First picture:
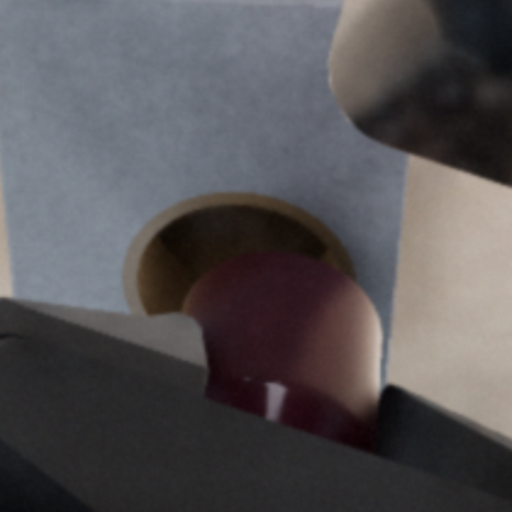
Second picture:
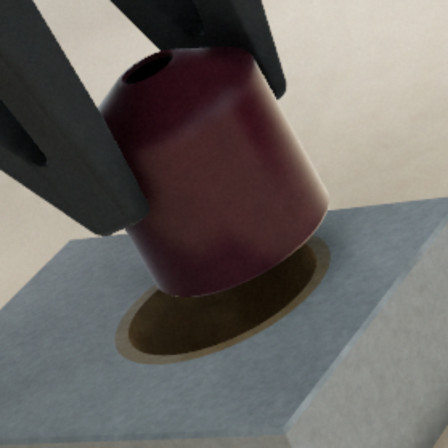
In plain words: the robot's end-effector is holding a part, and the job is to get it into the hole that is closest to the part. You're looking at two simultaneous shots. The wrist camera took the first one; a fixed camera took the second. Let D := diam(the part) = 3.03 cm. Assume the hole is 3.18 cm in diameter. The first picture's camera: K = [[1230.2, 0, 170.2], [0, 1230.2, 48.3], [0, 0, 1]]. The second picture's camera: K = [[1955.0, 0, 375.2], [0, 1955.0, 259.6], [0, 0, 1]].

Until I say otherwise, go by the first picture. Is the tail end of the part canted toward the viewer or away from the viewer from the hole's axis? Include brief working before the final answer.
If it were straight, the part would be seen about 43° from end-on
It's seen about 41° from end-on
Its tail end leans 43 - 41 = 2° toward the viewer, so its leading end points away from the viewer
Final answer: Toward
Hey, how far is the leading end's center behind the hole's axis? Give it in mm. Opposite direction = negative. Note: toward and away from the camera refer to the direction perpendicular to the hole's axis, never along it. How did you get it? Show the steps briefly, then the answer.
The first picture: leading end at (280, 330), hole at (238, 286)
The second picture: leading end at (241, 238), hole at (222, 295)
Let g be the gap along the axis, d the offset away from the first picture's camera, and s the offset to the right in the first picture
s ≈ 6.8 mm
In the first picture it looks 5.9 mm out along the axis: 0.65 g + 0.76 d - 0.02 s = 5.9
In the second picture it looks 6.7 mm out along the axis: 0.92 g - 0.28 d + 0.29 s = 6.7
Solving: g = 6.0 mm, d = 2.8 mm
Final answer: 2.8
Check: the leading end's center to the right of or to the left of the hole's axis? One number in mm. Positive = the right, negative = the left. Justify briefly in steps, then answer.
Leading end at (280, 330), hole at (238, 286)
Gap along the axis ≈ 6.1 mm
Pushed straight in, it lands at (281, 303)
Its miss has a component of 43.5 px to the right
Scale that way ≈ 6.44 px/mm
Offset = 43.5 / 6.44 = 6.8 mm
Final answer: 6.8
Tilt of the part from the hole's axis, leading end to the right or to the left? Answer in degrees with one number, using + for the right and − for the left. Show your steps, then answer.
Leading end at (280, 330)
10 mm back along its center line: (274, 376)
If it were straight, that would be at (278, 378)
The difference has a component of 4.5 px to the left
At about 6.94 px/mm, that's 4.5 / 6.94 = 0.6 mm
Its tail end leans asin(0.6 / 10) = 3° that way, so its leading end points to the right
Final answer: 3
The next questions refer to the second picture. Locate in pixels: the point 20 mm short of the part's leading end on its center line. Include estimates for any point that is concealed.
(183, 133)
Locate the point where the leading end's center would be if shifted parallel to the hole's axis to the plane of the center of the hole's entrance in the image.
(257, 270)
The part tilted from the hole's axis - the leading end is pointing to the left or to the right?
Right
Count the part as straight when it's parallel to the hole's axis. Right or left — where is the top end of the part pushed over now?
It is pushed over to the left.
